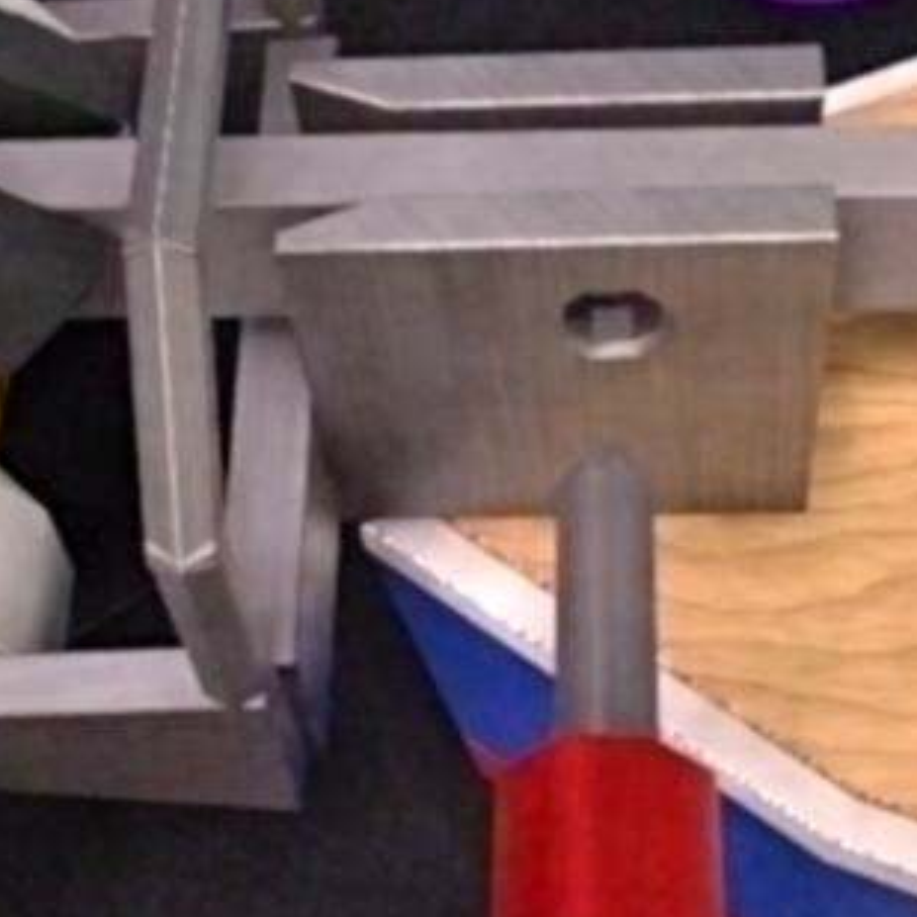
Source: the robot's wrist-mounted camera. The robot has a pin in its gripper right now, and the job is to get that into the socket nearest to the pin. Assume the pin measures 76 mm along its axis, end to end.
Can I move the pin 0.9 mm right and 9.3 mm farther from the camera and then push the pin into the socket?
No. Swing the pin's rear end 12° farther from the camera, pivoting on its leading end. Then make that move, and push it straight in.
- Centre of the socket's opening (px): (613, 323)
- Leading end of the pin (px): (605, 455)
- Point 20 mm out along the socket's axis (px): (616, 514)
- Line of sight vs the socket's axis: 57°
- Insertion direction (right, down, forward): [0.03, -0.83, 0.56]
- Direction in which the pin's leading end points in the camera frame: [0.04, -0.70, 0.71]
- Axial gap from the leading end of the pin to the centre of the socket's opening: 19.3 mm
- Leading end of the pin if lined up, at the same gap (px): (616, 507)
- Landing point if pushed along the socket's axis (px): (603, 267)
